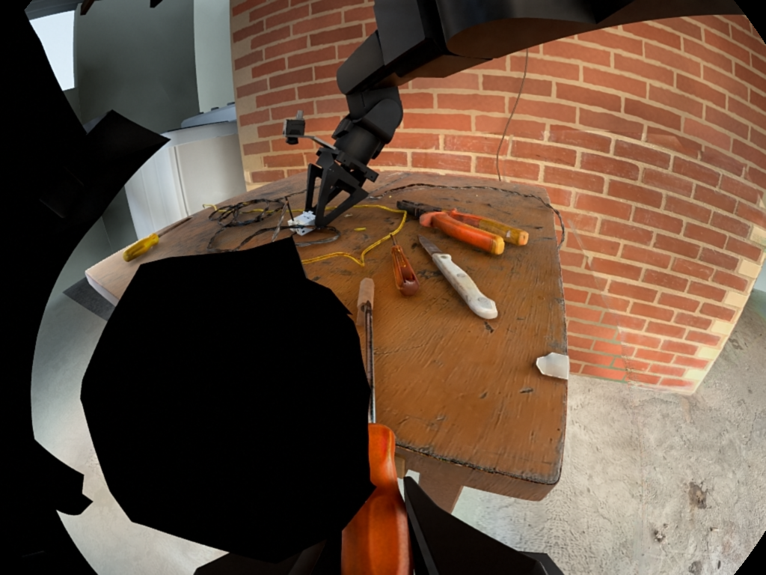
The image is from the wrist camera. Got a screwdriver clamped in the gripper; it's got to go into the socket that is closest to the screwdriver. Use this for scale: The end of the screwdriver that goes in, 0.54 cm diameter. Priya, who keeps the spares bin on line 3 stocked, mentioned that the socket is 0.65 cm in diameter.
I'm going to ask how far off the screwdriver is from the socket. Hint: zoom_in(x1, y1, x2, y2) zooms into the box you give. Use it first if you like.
zoom_in(320, 260, 420, 360)
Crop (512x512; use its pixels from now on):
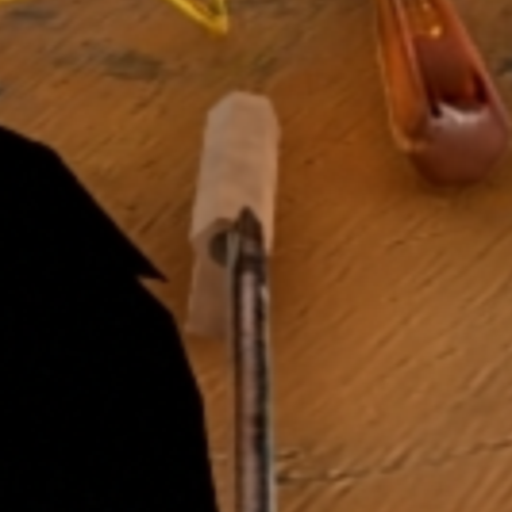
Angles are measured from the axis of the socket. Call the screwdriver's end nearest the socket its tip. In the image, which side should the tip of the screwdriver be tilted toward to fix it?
Right
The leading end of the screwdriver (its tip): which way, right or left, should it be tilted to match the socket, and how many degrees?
Right, 4°
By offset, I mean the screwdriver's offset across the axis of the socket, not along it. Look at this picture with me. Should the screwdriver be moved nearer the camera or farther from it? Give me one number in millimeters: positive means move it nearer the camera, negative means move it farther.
-9.5 mm
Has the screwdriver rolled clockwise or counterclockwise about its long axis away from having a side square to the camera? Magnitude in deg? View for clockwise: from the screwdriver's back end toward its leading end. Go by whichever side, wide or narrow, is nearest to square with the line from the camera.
Can't tell exactly from this view: probably between 56° clockwise and 26° clockwise. A closer look or another angle would help.
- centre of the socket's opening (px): (229, 248)
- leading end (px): (245, 207)
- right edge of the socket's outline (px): (252, 251)
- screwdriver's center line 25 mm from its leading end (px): (247, 320)
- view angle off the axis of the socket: 35°
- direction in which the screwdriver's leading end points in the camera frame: [-0.05, -0.53, 0.84]
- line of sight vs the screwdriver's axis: 35°
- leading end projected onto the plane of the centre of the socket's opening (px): (246, 195)
